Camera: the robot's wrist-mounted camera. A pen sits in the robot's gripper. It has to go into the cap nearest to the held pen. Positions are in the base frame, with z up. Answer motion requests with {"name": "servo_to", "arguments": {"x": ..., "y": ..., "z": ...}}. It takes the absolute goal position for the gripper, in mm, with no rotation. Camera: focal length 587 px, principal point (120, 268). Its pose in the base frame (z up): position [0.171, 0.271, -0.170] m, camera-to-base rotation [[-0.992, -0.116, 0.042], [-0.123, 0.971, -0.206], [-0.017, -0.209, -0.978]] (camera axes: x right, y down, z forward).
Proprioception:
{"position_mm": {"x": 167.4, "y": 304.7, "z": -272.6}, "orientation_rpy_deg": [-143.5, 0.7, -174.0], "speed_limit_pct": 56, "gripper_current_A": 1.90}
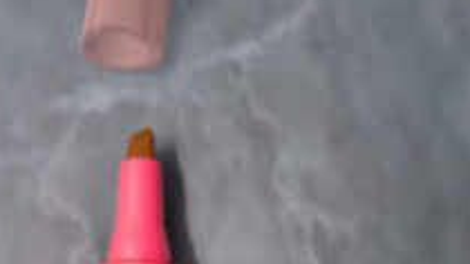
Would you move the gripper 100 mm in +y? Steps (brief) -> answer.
Now at {"x": 167.4, "y": 304.7, "z": -272.6}
Move by {"x": 0.0, "y": 100.0, "z": 0.0}
x: 167.4 + 0.0 = 167.4
y: 304.7 + 100.0 = 404.7
z: -272.6 + 0.0 = -272.6
=> {"name": "servo_to", "arguments": {"x": 167.4, "y": 404.7, "z": -272.6}}
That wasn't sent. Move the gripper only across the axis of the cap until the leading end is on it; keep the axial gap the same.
{"name": "servo_to", "arguments": {"x": 173.8, "y": 304.7, "z": -272.6}}
